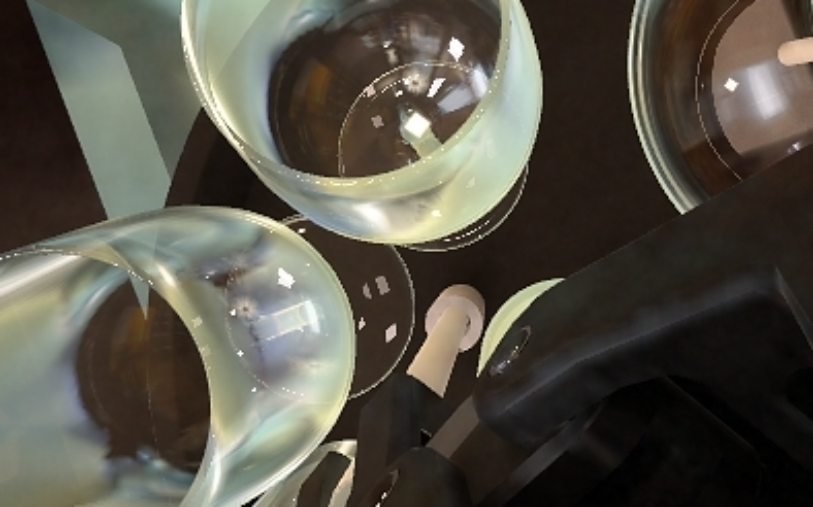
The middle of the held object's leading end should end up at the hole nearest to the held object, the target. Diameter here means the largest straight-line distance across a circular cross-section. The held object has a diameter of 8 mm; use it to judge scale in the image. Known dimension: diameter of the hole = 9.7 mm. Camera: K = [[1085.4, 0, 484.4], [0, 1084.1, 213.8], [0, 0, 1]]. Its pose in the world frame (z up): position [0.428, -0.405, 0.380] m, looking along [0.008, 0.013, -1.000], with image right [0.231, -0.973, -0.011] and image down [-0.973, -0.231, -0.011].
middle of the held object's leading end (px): (454, 319)
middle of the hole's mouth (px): (454, 323)
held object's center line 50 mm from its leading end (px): (445, 340)
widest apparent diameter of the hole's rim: 33 px
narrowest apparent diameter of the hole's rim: 32 px
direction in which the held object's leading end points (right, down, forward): [0.02, -0.01, 1.00]
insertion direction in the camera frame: [0.01, 0.01, 1.00]
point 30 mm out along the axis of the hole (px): (449, 333)
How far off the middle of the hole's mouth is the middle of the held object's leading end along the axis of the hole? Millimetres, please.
Hard to tell when looking along the axis: about 0 to 32 mm. A side view would help.
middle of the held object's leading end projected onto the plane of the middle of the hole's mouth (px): (455, 318)
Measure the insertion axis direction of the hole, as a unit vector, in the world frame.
[0.00, 0.00, -1.00]
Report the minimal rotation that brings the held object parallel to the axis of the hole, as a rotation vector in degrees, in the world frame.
[0, 1, 0]
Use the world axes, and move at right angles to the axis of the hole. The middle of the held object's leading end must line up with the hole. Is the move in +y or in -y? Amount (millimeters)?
-y, 0.1 mm
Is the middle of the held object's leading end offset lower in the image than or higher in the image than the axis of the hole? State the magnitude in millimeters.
higher, 1.6 mm
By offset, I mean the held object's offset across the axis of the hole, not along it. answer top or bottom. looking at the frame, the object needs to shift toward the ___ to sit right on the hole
bottom
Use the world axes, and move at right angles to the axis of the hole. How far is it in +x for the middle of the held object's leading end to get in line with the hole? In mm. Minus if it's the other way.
-1.6
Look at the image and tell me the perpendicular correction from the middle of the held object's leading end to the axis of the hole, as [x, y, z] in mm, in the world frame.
[-1.6, -0.1, 0.0]
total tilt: 1 degree
